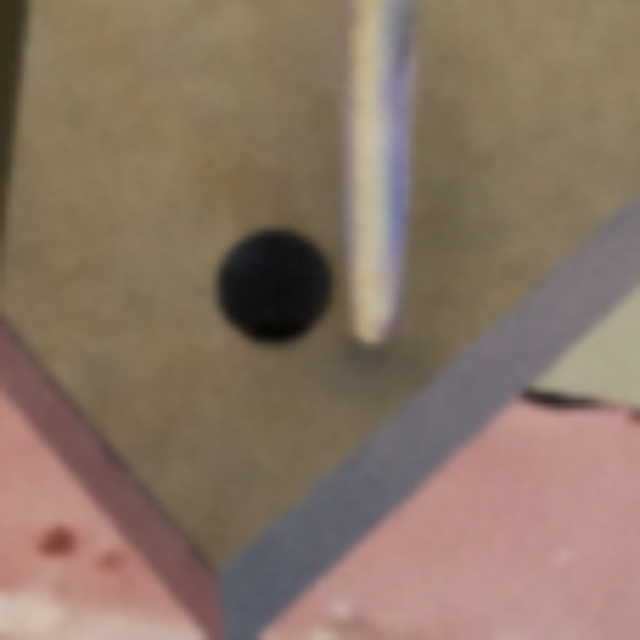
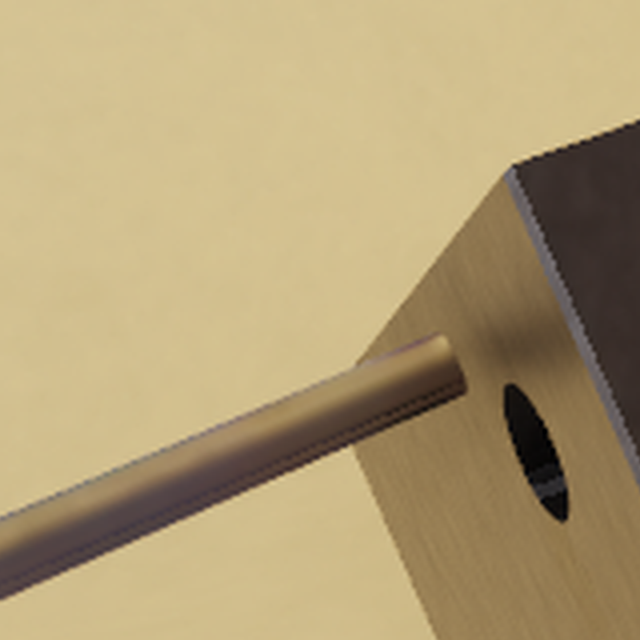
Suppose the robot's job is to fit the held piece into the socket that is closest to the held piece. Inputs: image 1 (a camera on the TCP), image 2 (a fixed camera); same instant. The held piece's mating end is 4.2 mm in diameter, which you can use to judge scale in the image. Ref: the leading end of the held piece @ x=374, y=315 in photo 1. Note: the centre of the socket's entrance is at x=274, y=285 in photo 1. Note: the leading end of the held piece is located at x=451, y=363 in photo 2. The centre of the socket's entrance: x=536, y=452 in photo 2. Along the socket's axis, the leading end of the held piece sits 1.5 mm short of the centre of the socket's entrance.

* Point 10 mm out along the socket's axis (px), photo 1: x=272, y=236
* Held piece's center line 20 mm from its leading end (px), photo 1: x=375, y=198
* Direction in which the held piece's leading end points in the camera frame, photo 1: [0.00, 0.60, 0.80]
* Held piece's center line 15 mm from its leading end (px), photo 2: x=212, y=467
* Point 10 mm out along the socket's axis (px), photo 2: x=374, y=515
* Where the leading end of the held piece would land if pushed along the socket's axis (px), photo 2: x=475, y=354
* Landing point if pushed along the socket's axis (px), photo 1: x=373, y=322
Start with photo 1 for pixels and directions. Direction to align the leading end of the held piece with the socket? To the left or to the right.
Left
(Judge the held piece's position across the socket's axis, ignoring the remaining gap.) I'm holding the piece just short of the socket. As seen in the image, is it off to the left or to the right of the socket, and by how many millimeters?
To the right, 7.3 mm
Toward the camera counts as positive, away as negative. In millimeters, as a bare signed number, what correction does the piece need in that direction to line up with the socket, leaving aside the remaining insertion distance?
-2.9
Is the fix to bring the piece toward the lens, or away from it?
Away from the lens, 2.9 mm.
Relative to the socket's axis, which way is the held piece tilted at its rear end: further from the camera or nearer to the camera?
Further
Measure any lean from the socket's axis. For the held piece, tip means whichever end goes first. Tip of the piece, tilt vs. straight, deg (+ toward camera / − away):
3°
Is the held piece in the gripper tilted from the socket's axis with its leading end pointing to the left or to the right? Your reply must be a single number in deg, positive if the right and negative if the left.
0
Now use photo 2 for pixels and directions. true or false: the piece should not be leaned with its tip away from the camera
false
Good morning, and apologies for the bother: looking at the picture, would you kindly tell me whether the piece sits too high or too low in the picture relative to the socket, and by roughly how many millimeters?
Too high, by 6.6 mm
